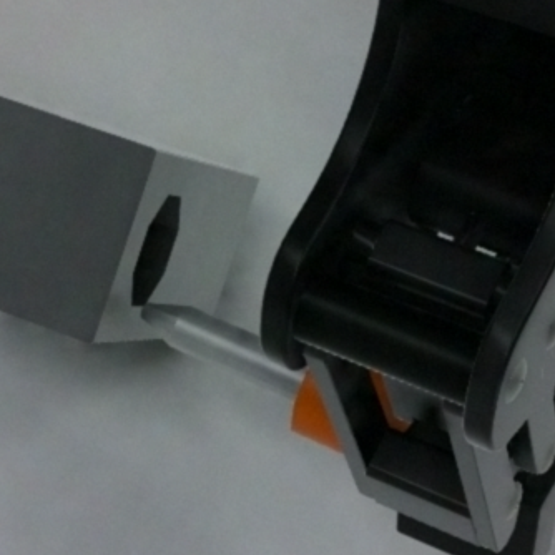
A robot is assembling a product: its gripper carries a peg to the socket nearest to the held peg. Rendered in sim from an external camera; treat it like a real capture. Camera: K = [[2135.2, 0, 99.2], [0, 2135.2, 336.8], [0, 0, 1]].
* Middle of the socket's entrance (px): [156, 251]
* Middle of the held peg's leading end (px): [143, 309]
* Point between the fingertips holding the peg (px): [503, 490]
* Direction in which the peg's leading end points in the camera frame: [-0.86, -0.39, 0.32]
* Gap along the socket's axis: 2.2 mm
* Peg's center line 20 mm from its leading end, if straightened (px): [278, 358]
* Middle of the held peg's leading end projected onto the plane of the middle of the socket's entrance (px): [128, 304]
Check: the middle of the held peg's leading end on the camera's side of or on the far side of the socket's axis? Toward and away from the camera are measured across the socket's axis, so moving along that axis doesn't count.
Camera's side
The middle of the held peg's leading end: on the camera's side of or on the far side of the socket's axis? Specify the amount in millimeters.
4.5 mm to the camera's side
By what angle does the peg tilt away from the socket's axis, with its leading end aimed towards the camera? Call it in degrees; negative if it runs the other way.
-3
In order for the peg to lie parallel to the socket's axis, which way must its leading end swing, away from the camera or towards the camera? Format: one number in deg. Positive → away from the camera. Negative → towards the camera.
-3
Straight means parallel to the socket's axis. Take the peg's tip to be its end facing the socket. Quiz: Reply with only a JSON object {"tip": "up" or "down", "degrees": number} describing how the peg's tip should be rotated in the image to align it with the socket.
{"tip": "down", "degrees": 4}
